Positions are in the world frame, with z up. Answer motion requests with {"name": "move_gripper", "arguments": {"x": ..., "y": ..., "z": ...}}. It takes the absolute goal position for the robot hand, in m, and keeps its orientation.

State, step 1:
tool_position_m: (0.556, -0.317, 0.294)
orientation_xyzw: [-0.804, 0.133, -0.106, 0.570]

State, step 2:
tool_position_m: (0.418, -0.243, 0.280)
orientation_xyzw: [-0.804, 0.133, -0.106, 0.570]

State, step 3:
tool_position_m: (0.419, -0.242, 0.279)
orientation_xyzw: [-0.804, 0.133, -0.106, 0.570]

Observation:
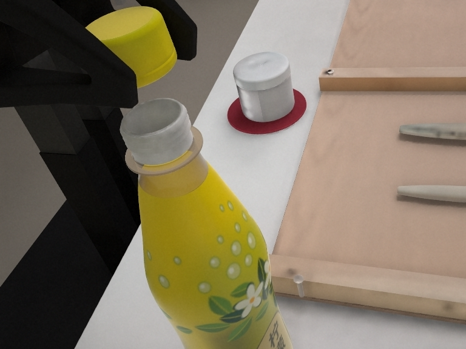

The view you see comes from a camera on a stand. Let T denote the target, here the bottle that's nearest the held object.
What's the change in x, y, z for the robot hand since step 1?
(-0.137, 0.075, -0.015)
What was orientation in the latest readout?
[-0.804, 0.133, -0.106, 0.570]
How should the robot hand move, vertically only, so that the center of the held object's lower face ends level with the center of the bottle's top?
{"name": "move_gripper", "arguments": {"x": 0.419, "y": -0.242, "z": 0.260}}
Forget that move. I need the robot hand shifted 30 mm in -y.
{"name": "move_gripper", "arguments": {"x": 0.419, "y": -0.272, "z": 0.279}}
